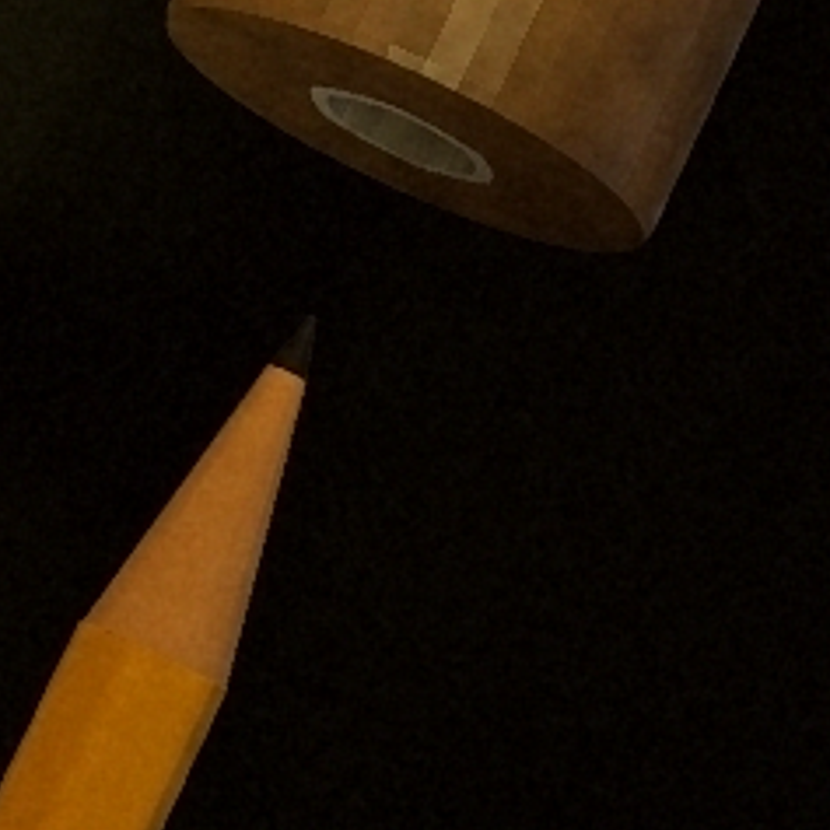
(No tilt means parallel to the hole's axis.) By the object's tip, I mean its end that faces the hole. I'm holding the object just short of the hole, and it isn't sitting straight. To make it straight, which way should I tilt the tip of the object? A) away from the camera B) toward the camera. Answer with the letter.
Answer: B

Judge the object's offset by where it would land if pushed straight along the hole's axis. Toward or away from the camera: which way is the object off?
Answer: Toward the camera

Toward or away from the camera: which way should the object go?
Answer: Away from the camera
